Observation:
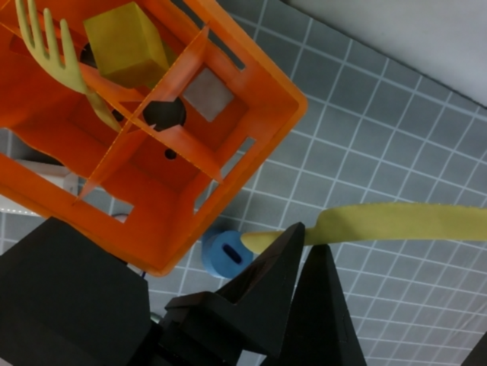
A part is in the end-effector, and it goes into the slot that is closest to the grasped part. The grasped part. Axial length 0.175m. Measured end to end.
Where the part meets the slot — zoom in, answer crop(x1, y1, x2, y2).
crop(200, 200, 300, 300)
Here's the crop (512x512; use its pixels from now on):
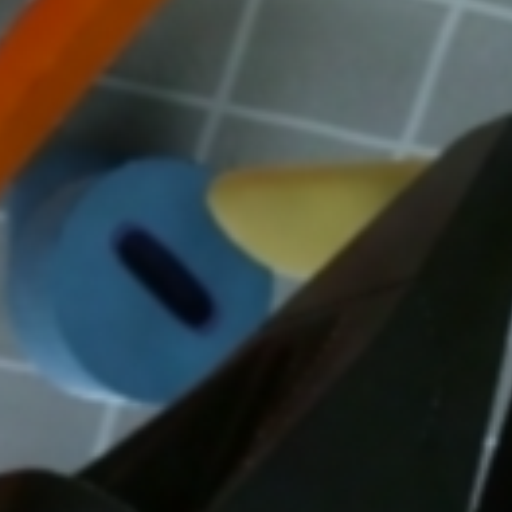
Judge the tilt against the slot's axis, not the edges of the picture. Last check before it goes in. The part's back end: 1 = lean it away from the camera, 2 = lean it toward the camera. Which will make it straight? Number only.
2
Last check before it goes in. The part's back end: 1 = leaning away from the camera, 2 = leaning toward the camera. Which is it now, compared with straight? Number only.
1
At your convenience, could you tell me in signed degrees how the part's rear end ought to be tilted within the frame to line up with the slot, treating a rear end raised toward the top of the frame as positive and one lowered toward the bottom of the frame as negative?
+2°
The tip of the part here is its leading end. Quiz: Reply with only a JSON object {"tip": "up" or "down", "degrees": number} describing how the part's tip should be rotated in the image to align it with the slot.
{"tip": "down", "degrees": 2}
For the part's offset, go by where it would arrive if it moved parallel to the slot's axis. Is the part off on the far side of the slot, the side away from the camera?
Yes
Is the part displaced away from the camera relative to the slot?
Yes
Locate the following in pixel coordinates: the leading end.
(233, 228)
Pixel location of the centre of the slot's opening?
(166, 277)
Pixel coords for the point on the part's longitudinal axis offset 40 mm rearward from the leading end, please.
(354, 211)
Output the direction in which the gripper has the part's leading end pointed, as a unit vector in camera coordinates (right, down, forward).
[-0.44, 0.28, 0.86]
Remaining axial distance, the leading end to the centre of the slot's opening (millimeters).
30 mm
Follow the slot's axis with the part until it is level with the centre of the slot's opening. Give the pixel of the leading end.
(171, 240)
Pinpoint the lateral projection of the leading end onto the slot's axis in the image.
(228, 269)
